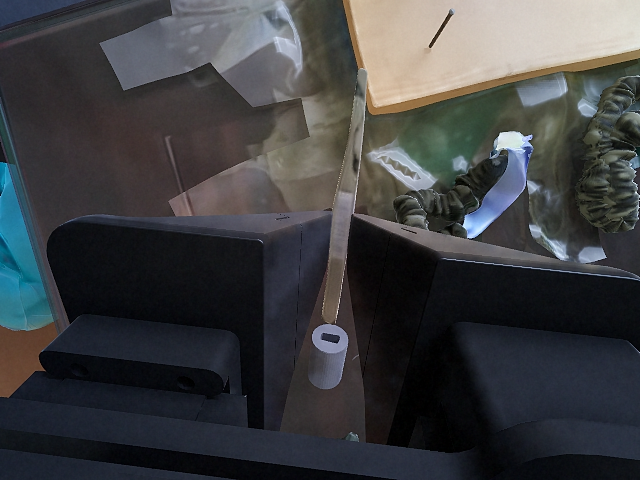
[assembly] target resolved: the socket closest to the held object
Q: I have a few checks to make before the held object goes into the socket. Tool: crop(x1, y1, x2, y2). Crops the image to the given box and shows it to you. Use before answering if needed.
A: crop(230, 250, 390, 410)
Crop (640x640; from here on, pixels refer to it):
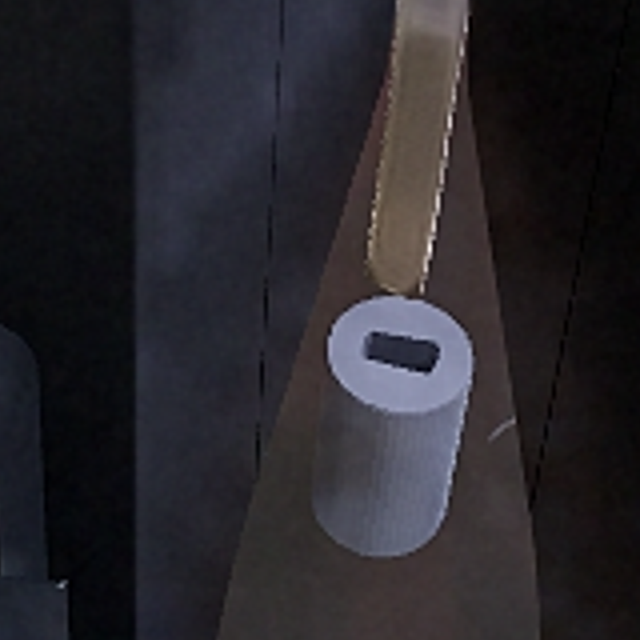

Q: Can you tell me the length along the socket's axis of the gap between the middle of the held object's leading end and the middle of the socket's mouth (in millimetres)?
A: 17.3

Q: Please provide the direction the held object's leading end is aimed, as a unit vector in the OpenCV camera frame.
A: [-0.08, 0.83, 0.55]

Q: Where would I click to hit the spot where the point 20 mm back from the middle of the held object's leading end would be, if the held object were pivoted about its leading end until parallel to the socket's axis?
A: [415, 147]

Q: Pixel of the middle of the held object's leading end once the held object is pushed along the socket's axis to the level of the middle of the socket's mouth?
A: [378, 403]

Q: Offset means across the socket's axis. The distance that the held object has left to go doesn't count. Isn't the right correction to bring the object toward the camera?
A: No

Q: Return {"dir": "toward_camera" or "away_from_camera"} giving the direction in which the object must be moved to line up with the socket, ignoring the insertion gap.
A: {"dir": "away_from_camera"}

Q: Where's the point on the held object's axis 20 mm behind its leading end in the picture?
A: [414, 148]

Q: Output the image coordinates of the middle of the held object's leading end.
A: [394, 294]

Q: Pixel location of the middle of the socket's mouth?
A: [400, 351]
